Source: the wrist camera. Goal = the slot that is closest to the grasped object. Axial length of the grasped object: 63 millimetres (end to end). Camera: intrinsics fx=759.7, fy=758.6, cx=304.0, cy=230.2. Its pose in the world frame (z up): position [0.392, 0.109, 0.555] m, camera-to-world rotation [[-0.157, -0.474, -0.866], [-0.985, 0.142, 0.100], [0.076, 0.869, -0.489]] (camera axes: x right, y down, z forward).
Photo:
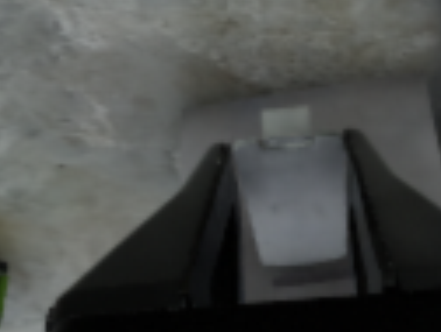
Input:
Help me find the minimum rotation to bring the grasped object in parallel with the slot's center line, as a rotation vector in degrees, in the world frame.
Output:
[0, 0, 5]
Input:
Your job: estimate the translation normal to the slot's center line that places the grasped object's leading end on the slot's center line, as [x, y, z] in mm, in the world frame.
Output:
[0.0, -2.8, 4.5]
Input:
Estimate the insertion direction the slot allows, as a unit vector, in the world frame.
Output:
[-1.00, 0.00, 0.00]
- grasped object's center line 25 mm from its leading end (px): (298, 218)
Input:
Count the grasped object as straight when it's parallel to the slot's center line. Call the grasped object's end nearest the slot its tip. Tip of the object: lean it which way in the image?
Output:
Right
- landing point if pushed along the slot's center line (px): (305, 264)
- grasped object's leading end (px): (304, 260)
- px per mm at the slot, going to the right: 3.4
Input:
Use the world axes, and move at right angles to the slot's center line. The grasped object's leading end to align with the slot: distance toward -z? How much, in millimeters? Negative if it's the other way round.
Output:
-4
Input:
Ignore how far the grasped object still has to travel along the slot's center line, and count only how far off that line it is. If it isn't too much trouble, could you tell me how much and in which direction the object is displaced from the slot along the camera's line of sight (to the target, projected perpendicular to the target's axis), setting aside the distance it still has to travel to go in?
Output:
5 mm away from the camera
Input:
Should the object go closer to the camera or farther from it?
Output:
Closer
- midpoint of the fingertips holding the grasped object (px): (291, 165)
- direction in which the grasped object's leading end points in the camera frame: [0.06, 0.48, 0.87]
